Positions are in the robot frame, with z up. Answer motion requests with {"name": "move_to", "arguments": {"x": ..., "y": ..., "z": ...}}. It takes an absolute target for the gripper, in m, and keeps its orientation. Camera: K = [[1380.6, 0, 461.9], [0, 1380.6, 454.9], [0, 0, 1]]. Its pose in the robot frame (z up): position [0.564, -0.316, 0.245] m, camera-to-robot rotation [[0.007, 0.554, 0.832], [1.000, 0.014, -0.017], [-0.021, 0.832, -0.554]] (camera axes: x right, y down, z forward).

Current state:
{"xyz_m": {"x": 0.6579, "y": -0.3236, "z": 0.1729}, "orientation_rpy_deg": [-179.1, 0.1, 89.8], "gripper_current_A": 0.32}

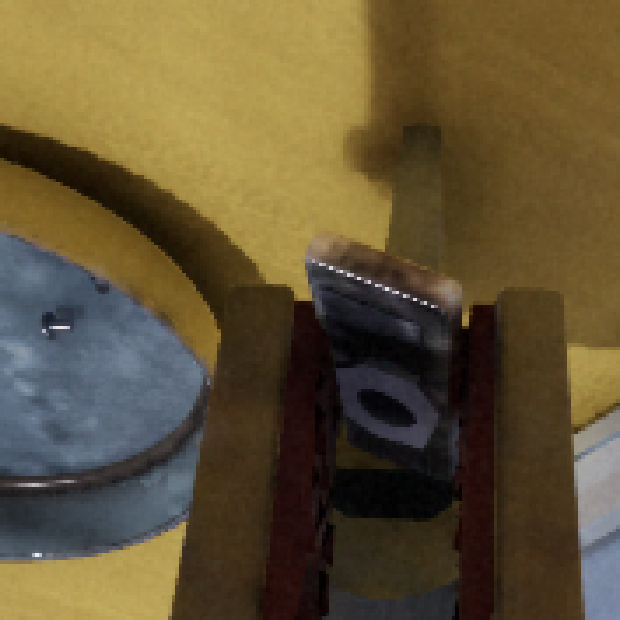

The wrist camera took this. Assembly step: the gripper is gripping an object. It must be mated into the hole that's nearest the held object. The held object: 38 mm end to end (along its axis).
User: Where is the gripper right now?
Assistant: {"x": 0.6579, "y": -0.3236, "z": 0.1729}

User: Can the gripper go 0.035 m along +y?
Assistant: {"name": "move_to", "arguments": {"x": 0.6579, "y": -0.2886, "z": 0.1729}}

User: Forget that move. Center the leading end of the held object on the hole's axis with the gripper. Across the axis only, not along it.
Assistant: {"name": "move_to", "arguments": {"x": 0.6579, "y": -0.3252, "z": 0.1729}}
